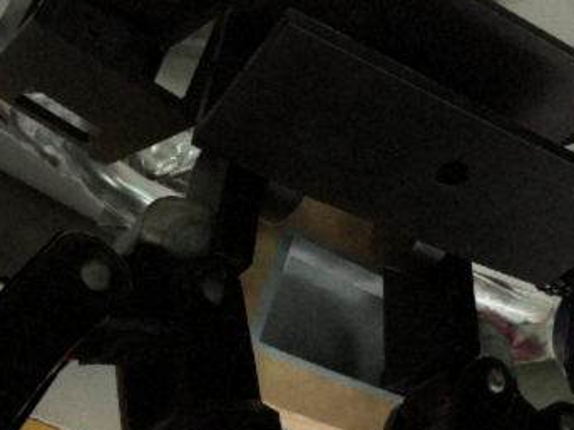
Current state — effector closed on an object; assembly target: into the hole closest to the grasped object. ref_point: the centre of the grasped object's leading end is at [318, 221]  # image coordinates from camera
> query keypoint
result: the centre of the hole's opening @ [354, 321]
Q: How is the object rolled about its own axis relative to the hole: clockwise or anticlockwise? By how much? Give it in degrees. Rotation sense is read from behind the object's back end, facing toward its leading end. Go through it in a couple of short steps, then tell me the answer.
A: Across its leading end, its midline runs from [231, 185] to [397, 253]
Matched to the hole, that would run from [232, 183] to [397, 255]
So it's rolled about 1° anticlockwise
=> anticlockwise, 1°
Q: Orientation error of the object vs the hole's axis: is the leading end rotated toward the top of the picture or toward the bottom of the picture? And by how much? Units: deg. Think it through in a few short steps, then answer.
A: Leading end at [318, 221]
50 mm back along its center line: [472, 84]
If it were straight, that would be at [494, 171]
The difference has a component of 92.8 px toward the top of the picture
At about 5.9 px/mm, that's 92.8 / 5.9 = 15.7 mm
Its back end leans asin(15.7 / 50) = 18° that way, so its leading end points toward the bottom of the picture
=> down, 18°
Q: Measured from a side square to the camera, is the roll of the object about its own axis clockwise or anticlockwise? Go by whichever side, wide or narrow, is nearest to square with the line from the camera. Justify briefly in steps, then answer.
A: Across its leading end, its midline runs from [231, 185] to [397, 253]
Square to the camera, that would run from [255, 149] to [382, 293]
So it's rolled about 35° anticlockwise
=> anticlockwise
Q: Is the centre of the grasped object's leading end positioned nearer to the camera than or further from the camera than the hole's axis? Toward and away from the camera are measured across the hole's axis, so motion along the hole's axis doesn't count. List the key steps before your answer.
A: Leading end at [318, 221], hole at [354, 321]
Gap along the axis ≈ 9.0 mm
Pushed straight in, it lands at [294, 227]
Its miss has a component of 45.1 px nearer to the camera
Scale that way ≈ 3.67 px/mm
Offset = 45.1 / 3.67 = 12.3 mm
=> nearer
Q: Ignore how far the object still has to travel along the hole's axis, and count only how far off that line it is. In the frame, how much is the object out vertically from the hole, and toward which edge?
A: 23.1 mm, toward the top edge
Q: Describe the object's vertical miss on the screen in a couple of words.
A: Too far up
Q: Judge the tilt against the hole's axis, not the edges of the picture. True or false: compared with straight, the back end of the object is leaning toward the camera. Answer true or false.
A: false
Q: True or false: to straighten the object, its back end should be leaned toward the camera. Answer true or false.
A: true
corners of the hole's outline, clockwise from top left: [293, 233], [435, 301], [411, 400], [258, 341]
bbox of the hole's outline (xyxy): [258, 233, 435, 400]
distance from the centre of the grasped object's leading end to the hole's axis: 26.2 mm
